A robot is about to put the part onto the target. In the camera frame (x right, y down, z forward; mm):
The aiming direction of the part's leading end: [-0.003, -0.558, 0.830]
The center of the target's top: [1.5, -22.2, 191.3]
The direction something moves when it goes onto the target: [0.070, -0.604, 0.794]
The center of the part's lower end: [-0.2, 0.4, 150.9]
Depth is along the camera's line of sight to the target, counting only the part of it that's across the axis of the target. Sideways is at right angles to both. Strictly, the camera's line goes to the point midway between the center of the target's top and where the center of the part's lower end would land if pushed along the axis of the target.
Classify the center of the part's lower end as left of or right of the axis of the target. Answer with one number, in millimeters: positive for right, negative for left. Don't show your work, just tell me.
0.9

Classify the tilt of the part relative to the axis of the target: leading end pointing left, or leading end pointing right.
Left

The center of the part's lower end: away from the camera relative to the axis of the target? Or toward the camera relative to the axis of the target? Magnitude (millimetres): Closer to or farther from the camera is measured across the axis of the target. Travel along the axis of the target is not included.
Toward, 6.6 mm

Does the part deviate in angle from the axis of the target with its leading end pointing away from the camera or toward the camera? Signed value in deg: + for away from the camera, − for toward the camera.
4
